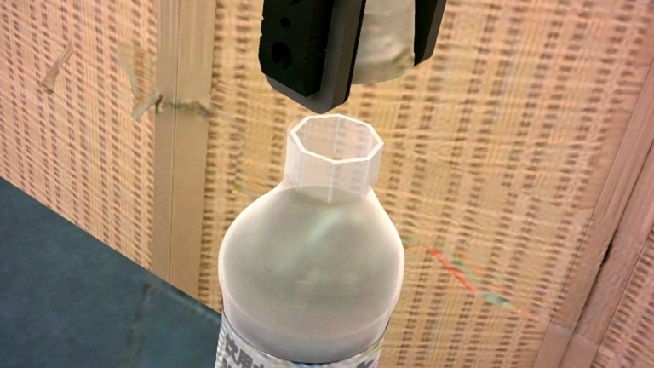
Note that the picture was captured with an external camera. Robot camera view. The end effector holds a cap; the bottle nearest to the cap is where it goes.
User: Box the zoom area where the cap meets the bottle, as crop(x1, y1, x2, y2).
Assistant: crop(250, 0, 480, 230)
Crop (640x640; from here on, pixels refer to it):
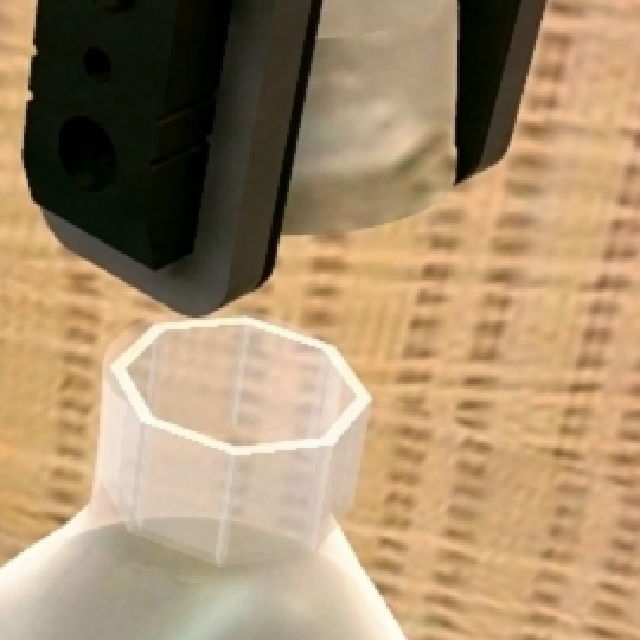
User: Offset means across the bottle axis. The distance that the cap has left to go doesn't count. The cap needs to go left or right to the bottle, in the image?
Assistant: Left
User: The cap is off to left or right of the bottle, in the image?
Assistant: Right
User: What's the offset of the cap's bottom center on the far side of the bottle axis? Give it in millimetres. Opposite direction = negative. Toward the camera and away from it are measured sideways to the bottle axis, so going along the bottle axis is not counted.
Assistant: -2
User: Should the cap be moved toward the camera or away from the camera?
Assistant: away from the camera
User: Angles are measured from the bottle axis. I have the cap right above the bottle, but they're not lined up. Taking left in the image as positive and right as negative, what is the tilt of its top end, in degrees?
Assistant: 7°
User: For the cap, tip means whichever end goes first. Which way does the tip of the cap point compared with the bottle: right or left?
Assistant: Right
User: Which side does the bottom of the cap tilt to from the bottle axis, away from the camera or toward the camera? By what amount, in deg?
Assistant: 5° toward
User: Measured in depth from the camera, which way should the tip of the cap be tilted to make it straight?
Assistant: Away from the camera
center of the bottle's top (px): (241, 382)
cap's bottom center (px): (284, 169)
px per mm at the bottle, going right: 10.0
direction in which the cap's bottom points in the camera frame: [0.00, 0.87, 0.49]
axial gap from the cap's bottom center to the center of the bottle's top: 25 mm
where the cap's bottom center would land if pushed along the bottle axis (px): (251, 394)
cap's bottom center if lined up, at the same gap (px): (273, 158)
